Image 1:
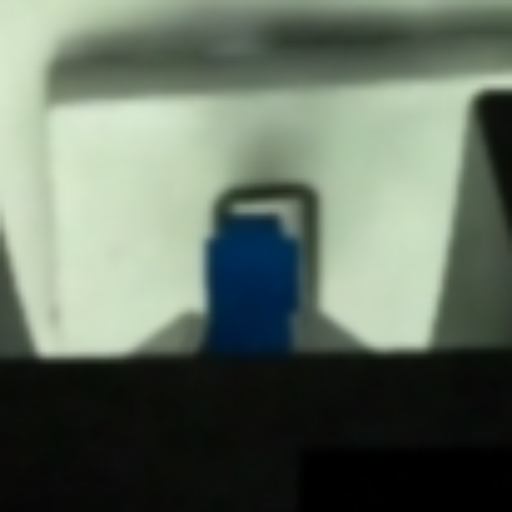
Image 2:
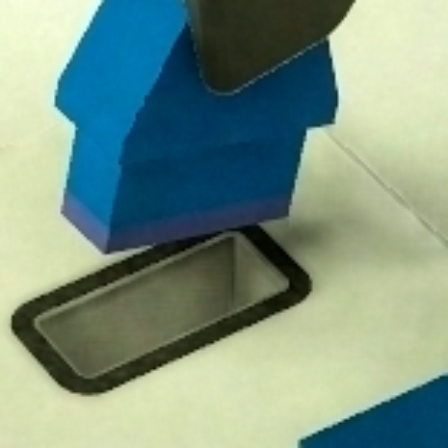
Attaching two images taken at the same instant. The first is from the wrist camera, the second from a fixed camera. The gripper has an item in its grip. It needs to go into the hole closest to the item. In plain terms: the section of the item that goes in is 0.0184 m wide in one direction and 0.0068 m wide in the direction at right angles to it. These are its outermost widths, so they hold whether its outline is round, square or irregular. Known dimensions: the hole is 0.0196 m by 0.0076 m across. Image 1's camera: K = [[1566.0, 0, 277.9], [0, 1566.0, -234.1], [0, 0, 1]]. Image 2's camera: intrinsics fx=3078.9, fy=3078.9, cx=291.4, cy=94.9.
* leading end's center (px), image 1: [251, 291]
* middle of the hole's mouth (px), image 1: [266, 273]
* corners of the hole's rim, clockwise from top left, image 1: [233, 205], [299, 200], [299, 339], [235, 344]
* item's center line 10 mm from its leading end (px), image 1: [252, 334]
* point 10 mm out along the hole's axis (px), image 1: [276, 332]
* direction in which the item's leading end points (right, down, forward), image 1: [-0.03, -0.12, 0.99]
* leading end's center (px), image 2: [175, 215]
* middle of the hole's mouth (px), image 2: [162, 302]
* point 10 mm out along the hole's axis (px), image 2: [164, 211]
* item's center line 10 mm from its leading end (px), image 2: [196, 109]
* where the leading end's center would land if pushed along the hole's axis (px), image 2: [174, 272]
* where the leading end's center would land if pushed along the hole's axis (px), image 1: [245, 255]
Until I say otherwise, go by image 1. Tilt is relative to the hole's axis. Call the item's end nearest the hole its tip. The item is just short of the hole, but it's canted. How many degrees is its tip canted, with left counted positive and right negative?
-2.8°
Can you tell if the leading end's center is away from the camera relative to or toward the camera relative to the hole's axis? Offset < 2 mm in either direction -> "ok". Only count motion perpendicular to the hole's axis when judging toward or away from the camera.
toward
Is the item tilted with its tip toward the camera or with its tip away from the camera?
It's tilted 13.9° with its tip away from the camera.
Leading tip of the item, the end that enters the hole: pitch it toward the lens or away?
Toward the lens
